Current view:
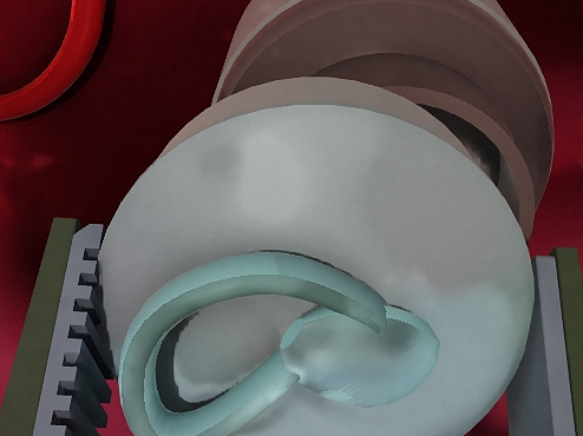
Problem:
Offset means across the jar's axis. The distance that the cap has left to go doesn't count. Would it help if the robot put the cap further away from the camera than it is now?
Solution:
Yes
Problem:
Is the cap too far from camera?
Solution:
No
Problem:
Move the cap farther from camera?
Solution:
Yes
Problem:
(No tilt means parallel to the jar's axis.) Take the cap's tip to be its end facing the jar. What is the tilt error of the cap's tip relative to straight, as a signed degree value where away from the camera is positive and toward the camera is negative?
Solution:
+5°
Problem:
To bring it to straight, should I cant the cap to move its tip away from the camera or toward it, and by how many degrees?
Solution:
Tip toward the camera, 5°
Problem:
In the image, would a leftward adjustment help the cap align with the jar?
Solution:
No
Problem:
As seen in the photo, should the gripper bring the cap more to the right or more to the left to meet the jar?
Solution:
It should bring it more to the right.
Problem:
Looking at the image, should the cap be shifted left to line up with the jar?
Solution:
No
